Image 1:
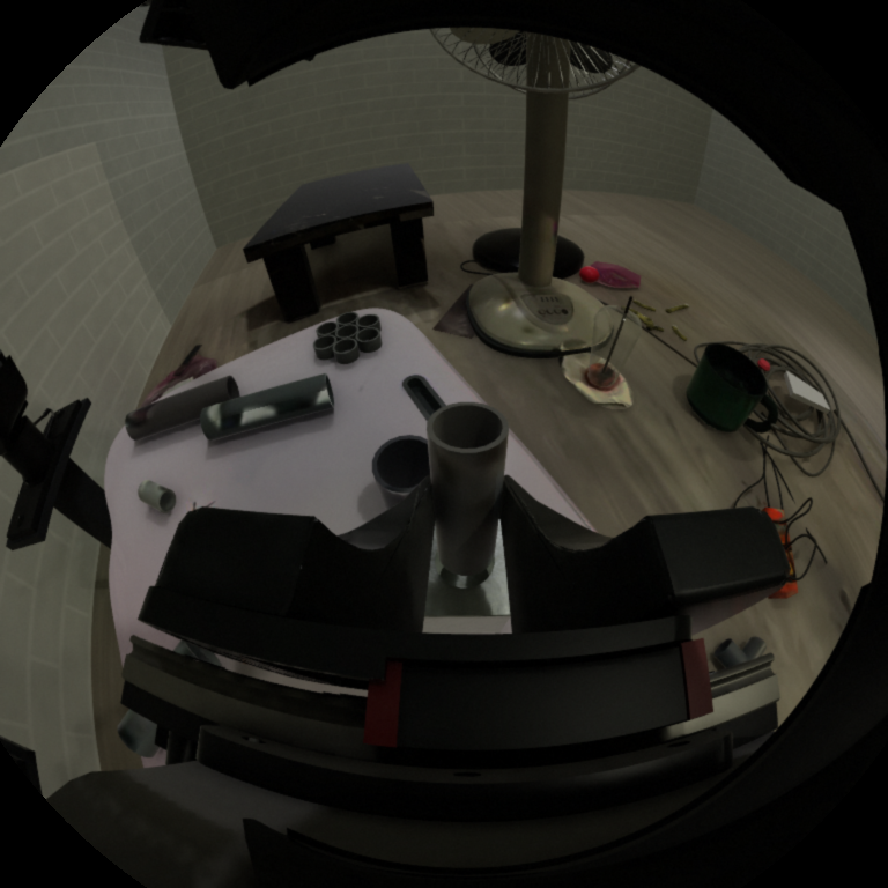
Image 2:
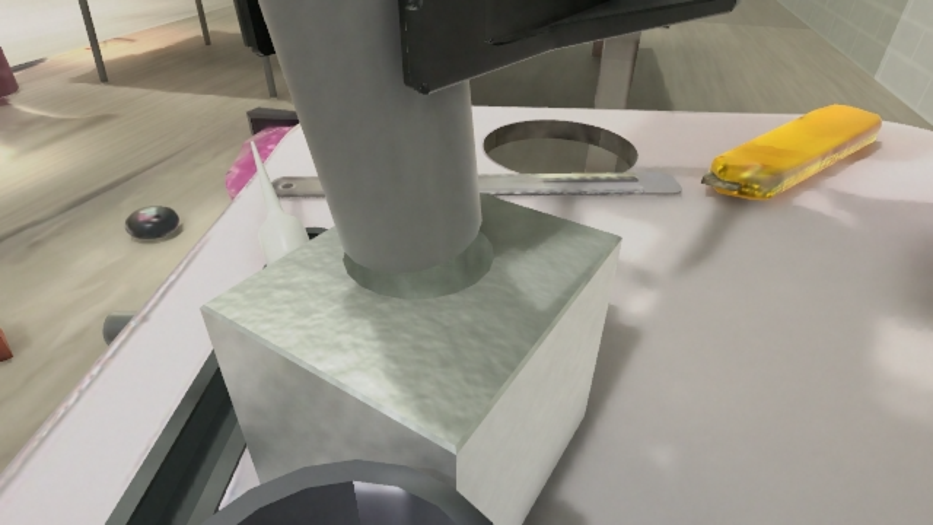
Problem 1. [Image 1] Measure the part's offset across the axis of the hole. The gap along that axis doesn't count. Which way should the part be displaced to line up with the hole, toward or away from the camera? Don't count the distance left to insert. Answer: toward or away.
toward
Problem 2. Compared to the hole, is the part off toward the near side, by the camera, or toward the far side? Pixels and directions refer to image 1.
Toward the far side, 1.6 mm.
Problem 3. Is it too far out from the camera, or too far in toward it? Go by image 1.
Too far out from the camera, 1.6 mm.
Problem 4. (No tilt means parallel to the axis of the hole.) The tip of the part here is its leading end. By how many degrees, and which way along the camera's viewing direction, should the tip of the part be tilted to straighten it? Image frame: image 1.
11° away from the camera
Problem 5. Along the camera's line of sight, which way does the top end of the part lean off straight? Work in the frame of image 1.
Away from the camera
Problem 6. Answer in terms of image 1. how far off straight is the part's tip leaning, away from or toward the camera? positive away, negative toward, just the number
-11°
